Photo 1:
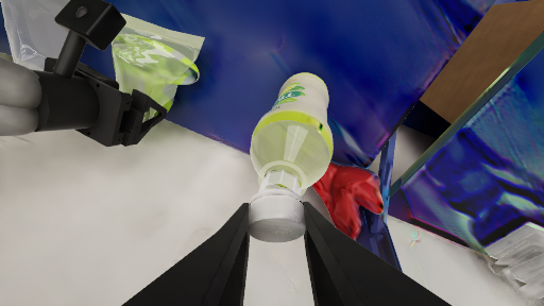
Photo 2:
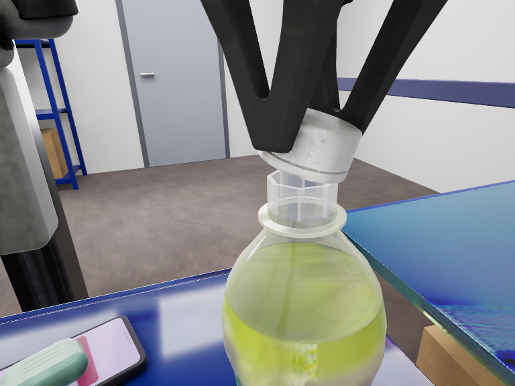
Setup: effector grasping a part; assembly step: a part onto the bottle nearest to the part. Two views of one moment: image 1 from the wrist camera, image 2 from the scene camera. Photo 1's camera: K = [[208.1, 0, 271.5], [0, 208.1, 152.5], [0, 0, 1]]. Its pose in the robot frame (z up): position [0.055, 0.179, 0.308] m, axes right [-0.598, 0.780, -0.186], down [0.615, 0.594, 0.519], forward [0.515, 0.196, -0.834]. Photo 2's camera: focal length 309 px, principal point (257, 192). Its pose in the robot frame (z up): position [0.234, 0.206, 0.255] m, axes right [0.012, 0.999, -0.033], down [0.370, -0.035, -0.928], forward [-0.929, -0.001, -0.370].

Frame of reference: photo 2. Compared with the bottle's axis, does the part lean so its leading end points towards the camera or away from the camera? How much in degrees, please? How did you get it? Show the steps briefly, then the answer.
Leading end at (301, 162)
10 mm back along its center line: (311, 134)
If it were straight, that would be at (302, 133)
The difference has a component of 0.2 px towards the camera
At about 0.59 px/mm, that's 0.2 / 0.59 = 0.3 mm
Its tail end leans asin(0.3 / 10) = 2° that way, so its leading end points away from the camera
Final answer: away, 2°
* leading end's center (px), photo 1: (276, 204)
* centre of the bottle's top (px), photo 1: (278, 197)
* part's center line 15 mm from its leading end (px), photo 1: (276, 230)
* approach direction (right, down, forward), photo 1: [0.19, -0.52, 0.83]
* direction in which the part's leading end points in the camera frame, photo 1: [0.00, -0.71, 0.70]
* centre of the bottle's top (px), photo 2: (302, 176)
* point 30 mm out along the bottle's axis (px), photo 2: (304, 86)
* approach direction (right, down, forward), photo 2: [0.03, 0.93, 0.37]
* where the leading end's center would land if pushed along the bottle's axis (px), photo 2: (301, 177)
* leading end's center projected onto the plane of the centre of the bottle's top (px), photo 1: (277, 197)
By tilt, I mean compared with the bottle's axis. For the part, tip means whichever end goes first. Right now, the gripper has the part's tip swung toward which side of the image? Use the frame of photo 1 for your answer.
Left
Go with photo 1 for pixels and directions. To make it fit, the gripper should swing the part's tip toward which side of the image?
Right
